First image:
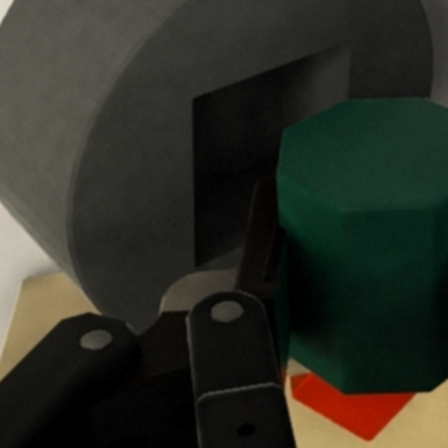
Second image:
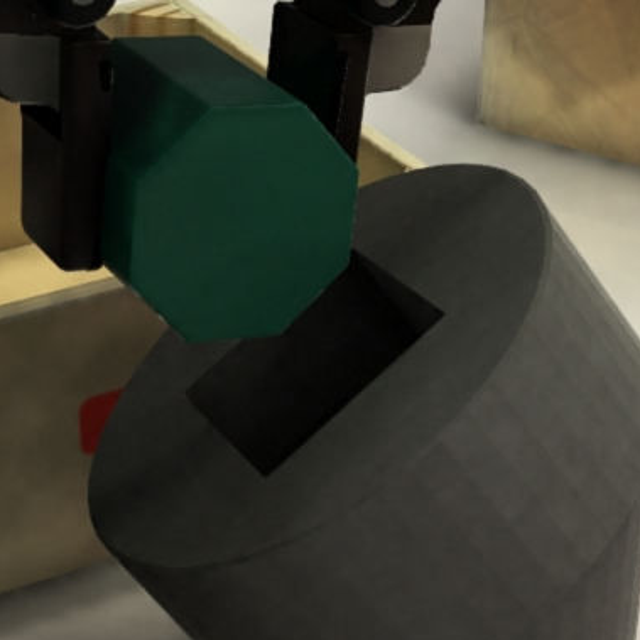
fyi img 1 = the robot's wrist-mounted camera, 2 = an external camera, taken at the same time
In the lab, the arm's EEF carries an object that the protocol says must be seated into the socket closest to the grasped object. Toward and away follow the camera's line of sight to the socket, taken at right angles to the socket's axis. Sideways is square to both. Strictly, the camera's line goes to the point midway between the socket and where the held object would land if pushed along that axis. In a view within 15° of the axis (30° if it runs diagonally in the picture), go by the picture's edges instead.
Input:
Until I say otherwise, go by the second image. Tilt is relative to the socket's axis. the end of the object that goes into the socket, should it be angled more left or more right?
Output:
left

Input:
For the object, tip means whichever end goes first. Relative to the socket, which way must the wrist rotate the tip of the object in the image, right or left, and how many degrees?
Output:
Left, 3 degrees

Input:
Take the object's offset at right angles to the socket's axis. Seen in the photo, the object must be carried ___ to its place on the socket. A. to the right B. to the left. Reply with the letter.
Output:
B

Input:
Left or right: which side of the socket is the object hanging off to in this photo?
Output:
right

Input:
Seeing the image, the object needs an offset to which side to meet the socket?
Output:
The left

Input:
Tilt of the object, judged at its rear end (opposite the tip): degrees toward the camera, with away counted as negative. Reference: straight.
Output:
7°
